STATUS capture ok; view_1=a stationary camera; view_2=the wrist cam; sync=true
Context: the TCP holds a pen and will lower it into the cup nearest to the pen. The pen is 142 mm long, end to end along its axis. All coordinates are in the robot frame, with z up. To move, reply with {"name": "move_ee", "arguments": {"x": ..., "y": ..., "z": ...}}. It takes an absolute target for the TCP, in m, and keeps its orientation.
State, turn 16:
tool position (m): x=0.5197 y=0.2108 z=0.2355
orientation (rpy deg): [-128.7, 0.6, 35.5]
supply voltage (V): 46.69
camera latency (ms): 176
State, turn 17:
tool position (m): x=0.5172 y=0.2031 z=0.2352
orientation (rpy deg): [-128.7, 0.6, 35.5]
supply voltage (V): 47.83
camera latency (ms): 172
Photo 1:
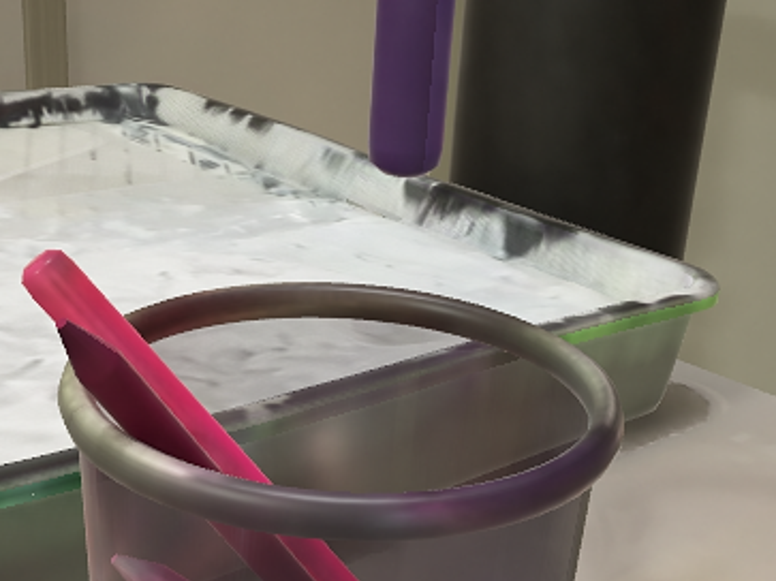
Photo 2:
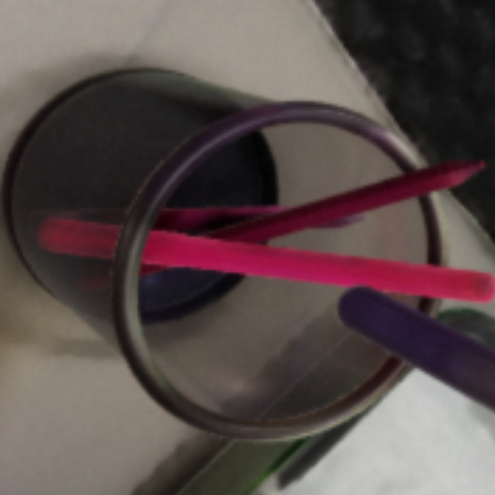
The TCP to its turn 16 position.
{"name": "move_ee", "arguments": {"x": 0.5197, "y": 0.2108, "z": 0.2355}}
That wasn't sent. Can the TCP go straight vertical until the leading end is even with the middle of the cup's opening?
{"name": "move_ee", "arguments": {"x": 0.5172, "y": 0.2031, "z": 0.2002}}
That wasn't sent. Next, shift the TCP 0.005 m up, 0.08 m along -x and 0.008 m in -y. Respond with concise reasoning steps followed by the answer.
Now at x=0.5172 y=0.2031 z=0.2352
Move by x=-0.0800 y=-0.0080 z=0.0050
x: 0.5172 - 0.0800 = 0.4372
y: 0.2031 - 0.0080 = 0.1951
z: 0.2352 + 0.0050 = 0.2402
So: {"name": "move_ee", "arguments": {"x": 0.4372, "y": 0.1951, "z": 0.2402}}
